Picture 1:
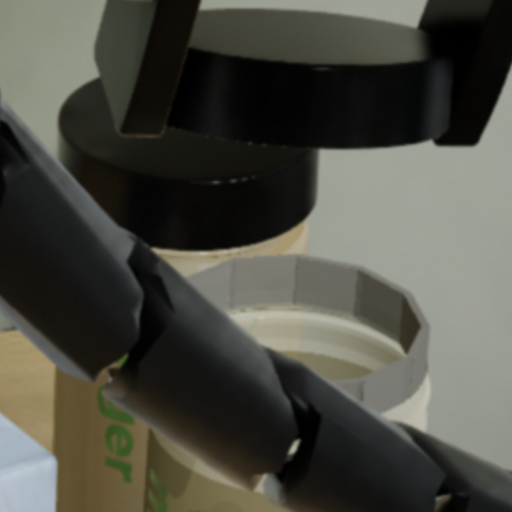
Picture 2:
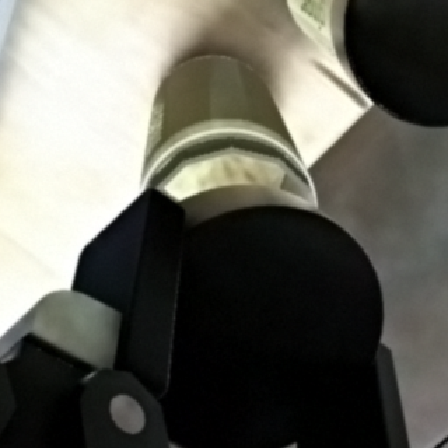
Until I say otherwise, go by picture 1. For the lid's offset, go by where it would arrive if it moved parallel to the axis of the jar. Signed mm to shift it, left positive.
-2.9 mm
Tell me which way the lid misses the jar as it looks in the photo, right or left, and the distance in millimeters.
Left, 2.9 millimeters
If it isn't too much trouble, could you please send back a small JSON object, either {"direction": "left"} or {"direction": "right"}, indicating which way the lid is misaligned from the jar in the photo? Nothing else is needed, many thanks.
{"direction": "left"}
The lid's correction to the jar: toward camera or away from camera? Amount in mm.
Away from camera, 0.7 mm.
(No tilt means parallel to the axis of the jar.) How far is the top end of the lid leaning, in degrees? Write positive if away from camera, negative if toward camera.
+15.2°
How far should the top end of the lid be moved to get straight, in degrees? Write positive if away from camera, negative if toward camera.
-15.2°
